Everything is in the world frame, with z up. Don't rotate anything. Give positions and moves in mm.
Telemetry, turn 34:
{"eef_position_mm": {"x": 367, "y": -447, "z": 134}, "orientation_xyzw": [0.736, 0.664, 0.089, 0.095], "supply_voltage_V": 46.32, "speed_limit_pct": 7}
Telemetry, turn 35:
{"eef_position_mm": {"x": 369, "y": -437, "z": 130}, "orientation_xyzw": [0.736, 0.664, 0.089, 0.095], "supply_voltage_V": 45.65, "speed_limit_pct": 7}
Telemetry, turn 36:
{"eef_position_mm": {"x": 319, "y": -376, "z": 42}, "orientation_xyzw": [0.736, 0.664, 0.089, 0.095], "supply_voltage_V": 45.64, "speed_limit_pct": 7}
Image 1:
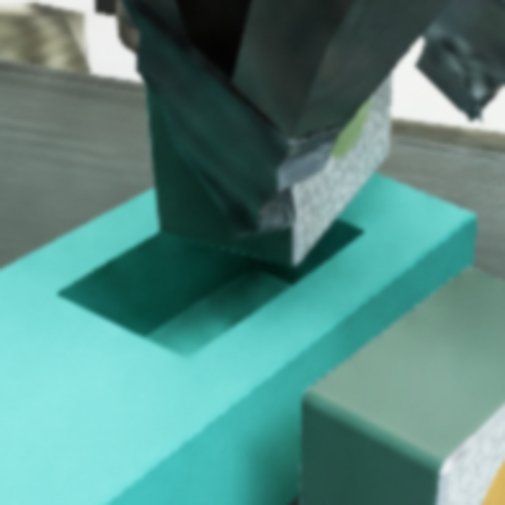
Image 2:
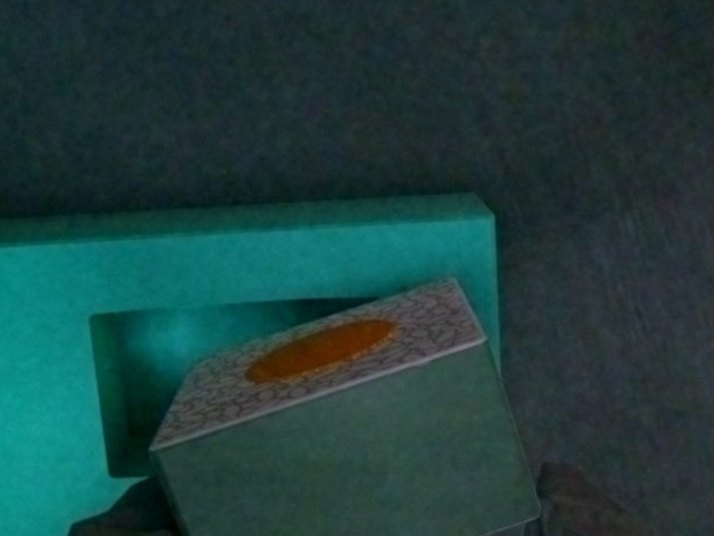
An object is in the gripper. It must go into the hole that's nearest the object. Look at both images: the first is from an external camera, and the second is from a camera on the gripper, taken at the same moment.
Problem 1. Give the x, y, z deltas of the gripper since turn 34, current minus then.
{"x": -48, "y": 71, "z": -92}
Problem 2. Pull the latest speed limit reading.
7%
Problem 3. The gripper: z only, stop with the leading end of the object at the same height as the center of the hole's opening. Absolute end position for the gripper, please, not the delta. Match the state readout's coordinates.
{"x": 319, "y": -376, "z": 37}
